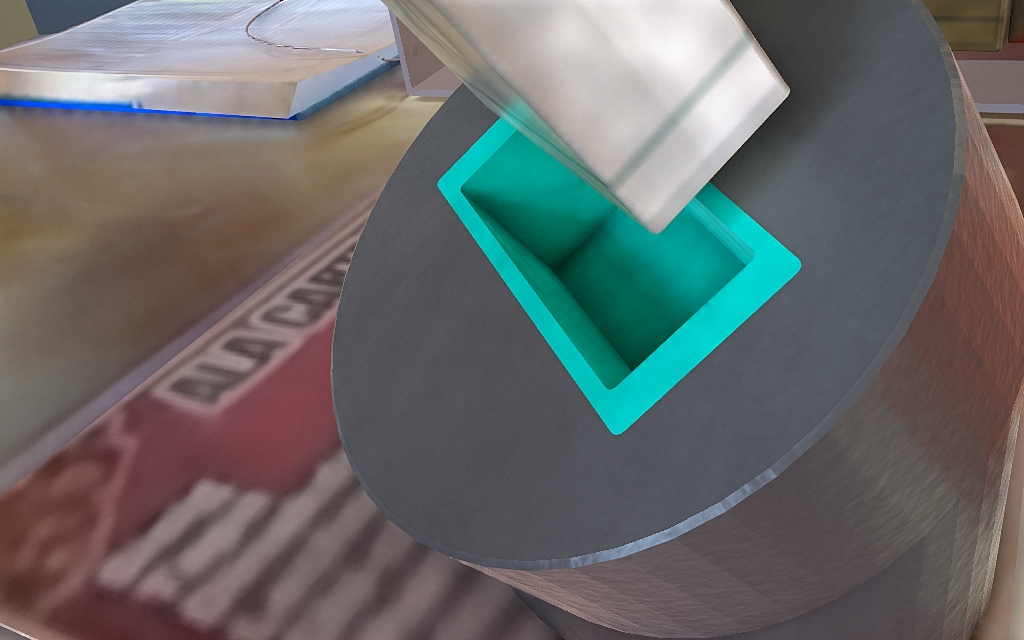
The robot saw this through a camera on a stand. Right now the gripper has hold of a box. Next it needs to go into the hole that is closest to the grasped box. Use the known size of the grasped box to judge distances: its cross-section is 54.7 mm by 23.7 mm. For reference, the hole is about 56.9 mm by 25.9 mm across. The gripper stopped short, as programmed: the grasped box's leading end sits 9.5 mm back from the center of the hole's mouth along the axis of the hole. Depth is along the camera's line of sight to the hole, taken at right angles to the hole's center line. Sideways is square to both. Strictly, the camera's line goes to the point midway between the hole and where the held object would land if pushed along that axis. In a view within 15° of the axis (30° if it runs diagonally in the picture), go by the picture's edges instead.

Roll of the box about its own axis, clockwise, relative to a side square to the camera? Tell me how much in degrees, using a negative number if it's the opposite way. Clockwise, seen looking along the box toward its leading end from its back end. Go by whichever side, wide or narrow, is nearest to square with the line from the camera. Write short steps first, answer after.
Across its leading end, its midline runs from (558, 161) to (672, 37)
Square to the camera, that would run from (553, 156) to (679, 41)
So it's rolled about 10° counterclockwise
So: -10
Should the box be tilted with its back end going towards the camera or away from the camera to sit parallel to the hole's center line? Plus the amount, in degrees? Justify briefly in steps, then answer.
Leading end at (614, 99)
10 mm back along its center line: (574, 53)
If it were straight, that would be at (576, 55)
The difference has a component of 3.1 px away from the camera
At about 4.16 px/mm, that's 3.1 / 4.16 = 0.7 mm
Its back end leans asin(0.7 / 10) = 4° that way, so its leading end points towards the camera
So: Towards, 4°
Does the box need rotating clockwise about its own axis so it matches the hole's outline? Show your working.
Across its leading end, its midline runs from (558, 161) to (672, 37)
Matched to the hole, that would run from (555, 159) to (676, 39)
So it's rolled about 5° counterclockwise
So: Yes
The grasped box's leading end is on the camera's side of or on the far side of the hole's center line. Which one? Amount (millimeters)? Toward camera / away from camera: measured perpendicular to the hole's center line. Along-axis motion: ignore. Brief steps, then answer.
Leading end at (614, 99), hole at (584, 216)
Gap along the axis ≈ 9.5 mm
Pushed straight in, it lands at (647, 138)
Its miss has a component of 13.5 px away from the camera
Scale that way ≈ 4.37 px/mm
Offset = 13.5 / 4.37 = 3.1 mm
So: Far side, 3.1 mm
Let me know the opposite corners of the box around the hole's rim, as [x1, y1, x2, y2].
[458, 80, 758, 393]
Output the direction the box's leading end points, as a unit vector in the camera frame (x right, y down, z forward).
[0.62, 0.50, 0.61]
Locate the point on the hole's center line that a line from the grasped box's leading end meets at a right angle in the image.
(549, 181)
